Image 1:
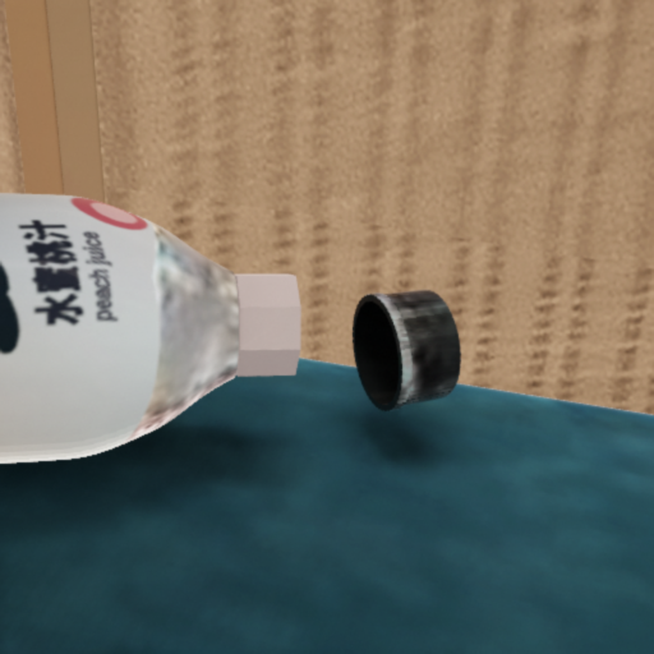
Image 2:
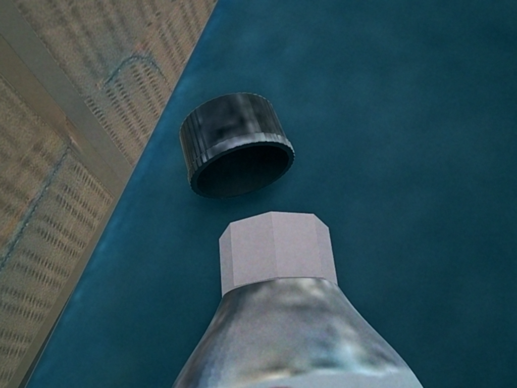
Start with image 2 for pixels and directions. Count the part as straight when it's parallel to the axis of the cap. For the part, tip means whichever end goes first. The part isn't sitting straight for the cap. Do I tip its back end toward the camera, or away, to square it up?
Away
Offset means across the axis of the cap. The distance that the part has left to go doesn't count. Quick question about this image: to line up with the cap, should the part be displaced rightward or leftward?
It should be displaced leftward.
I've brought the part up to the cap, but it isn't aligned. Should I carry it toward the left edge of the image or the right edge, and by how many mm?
The left edge, 2.4 mm
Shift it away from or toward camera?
Away
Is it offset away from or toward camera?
Toward
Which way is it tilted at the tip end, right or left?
right
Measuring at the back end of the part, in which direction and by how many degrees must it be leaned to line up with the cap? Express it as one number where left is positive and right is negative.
-12°
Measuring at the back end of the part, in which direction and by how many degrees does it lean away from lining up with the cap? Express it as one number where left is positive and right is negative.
+12°
